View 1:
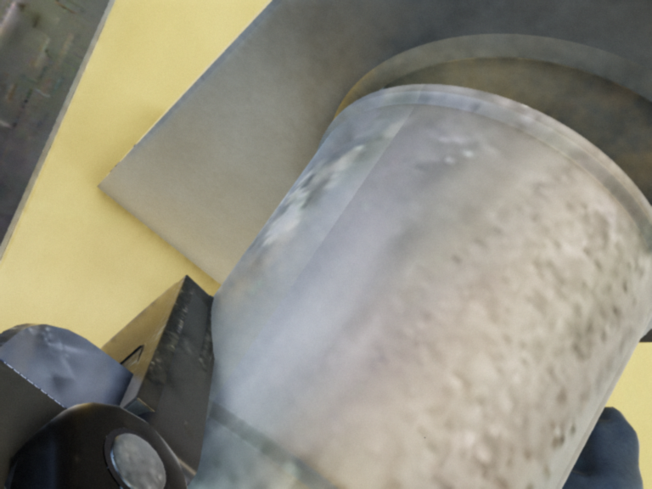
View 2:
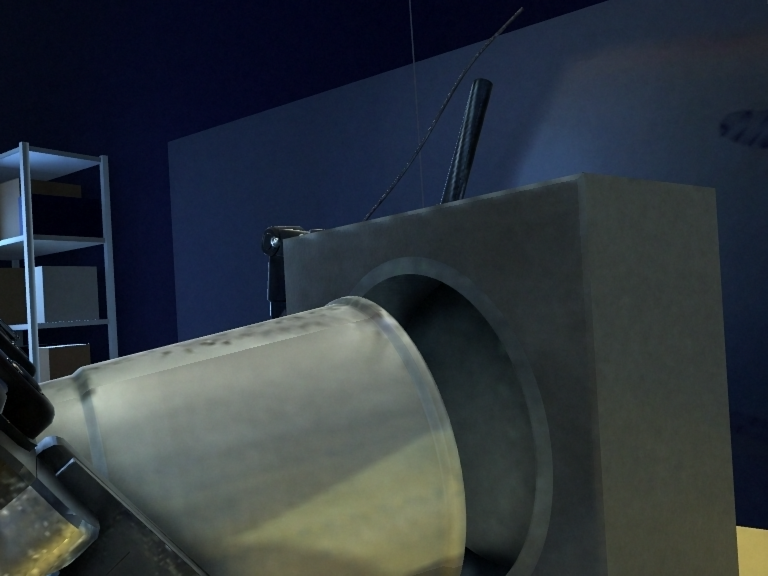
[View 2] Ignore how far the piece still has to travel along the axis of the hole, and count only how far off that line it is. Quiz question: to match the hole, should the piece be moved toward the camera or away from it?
Toward it
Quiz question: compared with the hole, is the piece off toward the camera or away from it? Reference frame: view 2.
Away from it
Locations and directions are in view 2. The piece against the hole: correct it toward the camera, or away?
toward the camera
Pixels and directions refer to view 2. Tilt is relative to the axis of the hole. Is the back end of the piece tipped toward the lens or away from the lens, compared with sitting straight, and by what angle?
Away from the lens, 8°
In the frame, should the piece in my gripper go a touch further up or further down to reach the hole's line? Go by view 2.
up
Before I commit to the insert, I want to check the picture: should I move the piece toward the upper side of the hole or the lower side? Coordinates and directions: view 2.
Move it toward the upper side in the picture.
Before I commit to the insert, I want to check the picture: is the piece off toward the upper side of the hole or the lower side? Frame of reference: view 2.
It's off toward the lower side in the picture.
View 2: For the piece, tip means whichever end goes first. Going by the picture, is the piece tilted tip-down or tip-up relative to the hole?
tip-up
